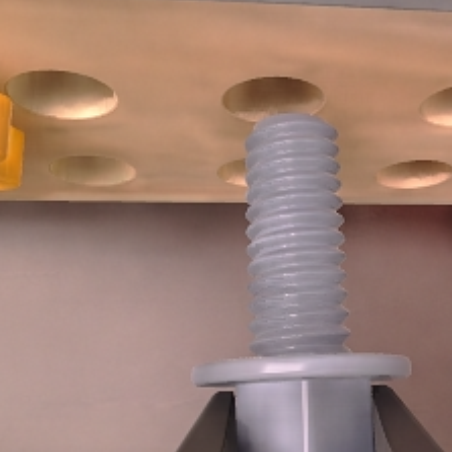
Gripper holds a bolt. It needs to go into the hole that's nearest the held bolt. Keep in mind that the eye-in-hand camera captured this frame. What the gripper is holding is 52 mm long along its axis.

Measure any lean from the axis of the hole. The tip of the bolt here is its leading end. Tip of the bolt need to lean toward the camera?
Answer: No
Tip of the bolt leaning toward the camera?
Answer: Yes
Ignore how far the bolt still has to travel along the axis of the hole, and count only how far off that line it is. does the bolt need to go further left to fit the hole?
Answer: yes
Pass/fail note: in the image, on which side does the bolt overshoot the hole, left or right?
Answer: Right
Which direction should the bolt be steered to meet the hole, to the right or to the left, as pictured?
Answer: It should be steered to the left.
